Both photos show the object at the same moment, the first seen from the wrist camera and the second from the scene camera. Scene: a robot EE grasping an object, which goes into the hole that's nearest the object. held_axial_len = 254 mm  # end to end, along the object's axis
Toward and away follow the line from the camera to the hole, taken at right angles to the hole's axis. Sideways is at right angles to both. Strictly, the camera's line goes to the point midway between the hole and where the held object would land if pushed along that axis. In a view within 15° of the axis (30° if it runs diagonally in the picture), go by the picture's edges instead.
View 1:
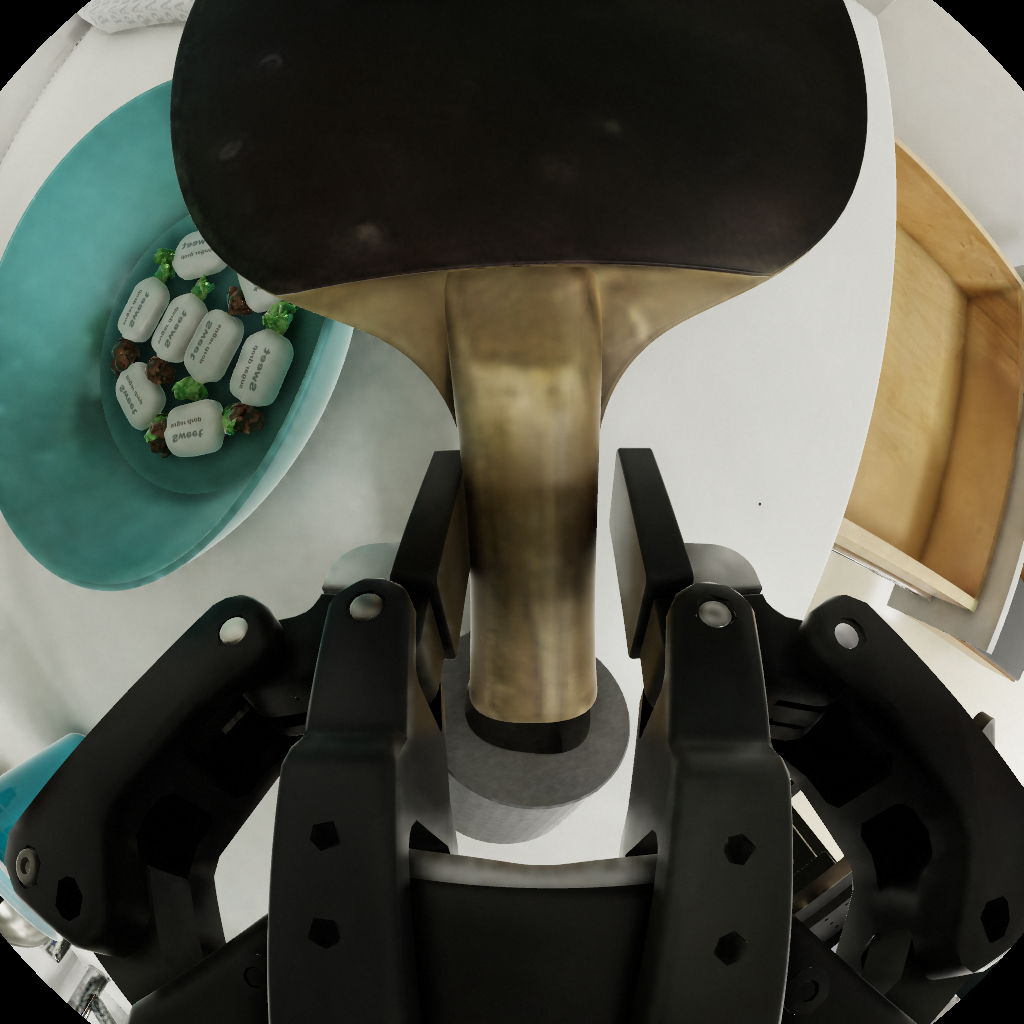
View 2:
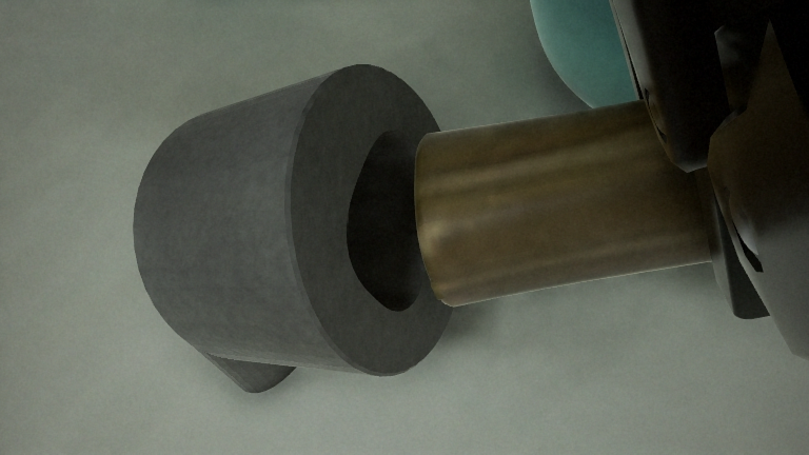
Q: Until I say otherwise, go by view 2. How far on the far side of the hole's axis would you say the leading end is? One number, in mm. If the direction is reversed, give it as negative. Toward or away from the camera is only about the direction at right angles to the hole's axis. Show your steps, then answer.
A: View 2: leading end at (431, 219), hole at (399, 218)
View 1: leading end at (533, 689), hole at (529, 705)
Let g be the gap along the axis, d the offset away from view 2's camera, and s the offset downward in view 2
s ≈ 0.8 mm
In view 2 it looks 6.0 mm out along the axis: 0.84 g + 0.54 d = 6.0
In view 1 it looks -1.0 mm across the axis (right is positive): -0.87 d + 0.5 s = -1.0
Solving: g = 6.1 mm, d = 1.6 mm
So: 1.6
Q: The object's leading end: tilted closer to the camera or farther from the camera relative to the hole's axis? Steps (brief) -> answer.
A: If it were straight, the object would be seen about 61° from end-on
It's seen about 79° from end-on
Its rear end leans 79 - 61 = 18° farther from the camera, so its leading end points closer to the camera
So: closer
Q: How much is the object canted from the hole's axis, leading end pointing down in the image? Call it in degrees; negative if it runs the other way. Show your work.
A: Leading end at (431, 219)
30 mm back along its center line: (592, 190)
If it were straight, that would be at (593, 204)
The difference has a component of 13.8 px up in the image
At about 5.85 px/mm, that's 13.8 / 5.85 = 2.4 mm
Its rear end leans asin(2.4 / 30) = 5° that way, so its leading end points down in the image
So: 5
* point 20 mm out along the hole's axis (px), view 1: (548, 665)
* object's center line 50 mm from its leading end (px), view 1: (530, 520)
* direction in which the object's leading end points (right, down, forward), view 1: [0.04, 0.91, 0.41]
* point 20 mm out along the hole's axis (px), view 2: (494, 209)
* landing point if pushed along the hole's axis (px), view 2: (404, 222)
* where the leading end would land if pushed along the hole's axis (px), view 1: (528, 700)
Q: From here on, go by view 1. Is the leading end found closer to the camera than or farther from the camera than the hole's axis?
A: farther
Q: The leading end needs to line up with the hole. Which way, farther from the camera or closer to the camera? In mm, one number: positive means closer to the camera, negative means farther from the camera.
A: 1.5
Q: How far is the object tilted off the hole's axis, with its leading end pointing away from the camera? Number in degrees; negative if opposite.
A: -5
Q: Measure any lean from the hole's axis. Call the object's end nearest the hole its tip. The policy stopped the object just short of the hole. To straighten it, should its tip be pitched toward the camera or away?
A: Its tip should be pitched away from the camera.
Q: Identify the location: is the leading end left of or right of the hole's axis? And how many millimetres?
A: left, 1.0 mm
